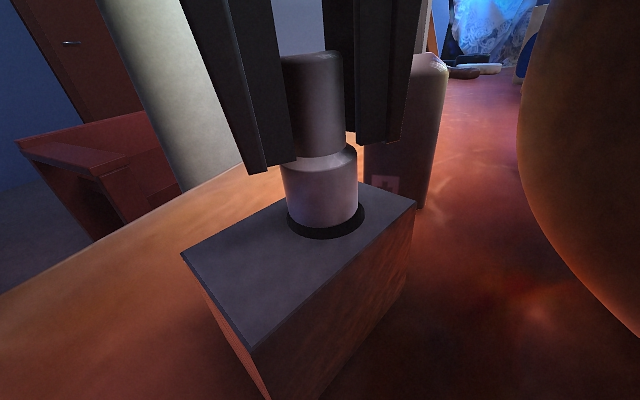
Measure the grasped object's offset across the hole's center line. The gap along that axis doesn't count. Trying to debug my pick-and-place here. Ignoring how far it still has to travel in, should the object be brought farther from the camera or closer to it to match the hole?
Closer
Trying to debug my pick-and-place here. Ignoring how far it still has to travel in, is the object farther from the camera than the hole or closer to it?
Farther
